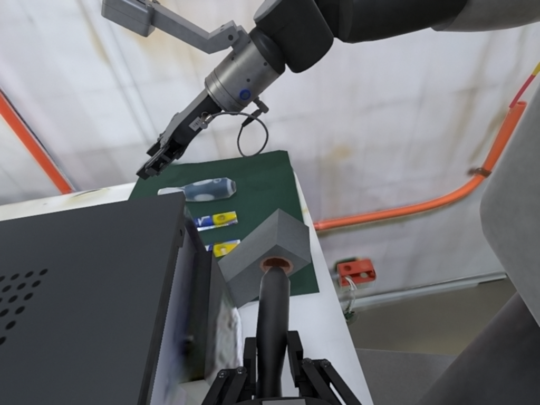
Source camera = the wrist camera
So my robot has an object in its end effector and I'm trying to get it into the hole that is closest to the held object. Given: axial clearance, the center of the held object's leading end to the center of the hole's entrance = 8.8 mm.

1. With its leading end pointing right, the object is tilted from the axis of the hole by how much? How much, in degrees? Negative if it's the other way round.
0
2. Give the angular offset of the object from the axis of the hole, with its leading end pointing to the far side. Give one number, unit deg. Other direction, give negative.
0
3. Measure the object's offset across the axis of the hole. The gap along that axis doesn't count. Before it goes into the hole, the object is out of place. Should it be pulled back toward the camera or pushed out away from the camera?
Pushed out
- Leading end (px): (276, 271)
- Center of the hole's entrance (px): (276, 266)
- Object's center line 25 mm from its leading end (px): (274, 298)
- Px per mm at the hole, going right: 1.1
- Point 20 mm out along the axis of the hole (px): (275, 286)
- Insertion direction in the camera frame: [0.07, -0.67, 0.74]
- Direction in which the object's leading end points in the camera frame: [0.07, -0.66, 0.75]
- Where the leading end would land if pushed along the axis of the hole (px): (276, 262)
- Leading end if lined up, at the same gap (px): (275, 275)
